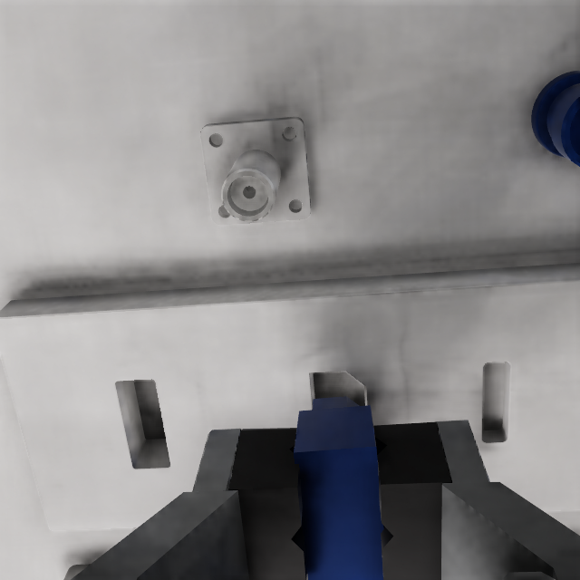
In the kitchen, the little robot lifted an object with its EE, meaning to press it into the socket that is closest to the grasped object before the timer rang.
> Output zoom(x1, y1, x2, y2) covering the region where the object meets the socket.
zoom(200, 260, 520, 580)
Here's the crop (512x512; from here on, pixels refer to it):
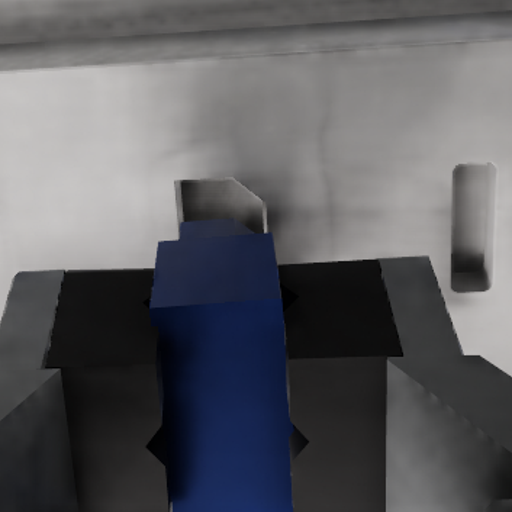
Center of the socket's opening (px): (224, 249)
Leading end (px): (223, 288)
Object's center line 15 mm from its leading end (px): (225, 350)
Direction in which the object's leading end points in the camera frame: [0.06, -0.20, 0.98]
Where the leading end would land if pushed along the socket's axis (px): (222, 264)
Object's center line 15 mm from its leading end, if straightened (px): (227, 375)
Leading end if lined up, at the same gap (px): (225, 272)

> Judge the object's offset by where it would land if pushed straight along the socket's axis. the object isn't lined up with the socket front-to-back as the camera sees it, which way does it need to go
forward, toward the camera

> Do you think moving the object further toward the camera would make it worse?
No

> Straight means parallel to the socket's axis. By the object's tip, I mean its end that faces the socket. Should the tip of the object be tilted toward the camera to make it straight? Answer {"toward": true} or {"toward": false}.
{"toward": true}

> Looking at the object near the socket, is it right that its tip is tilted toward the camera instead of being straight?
No
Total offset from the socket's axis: 2.1 mm
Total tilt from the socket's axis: 10.9 deg
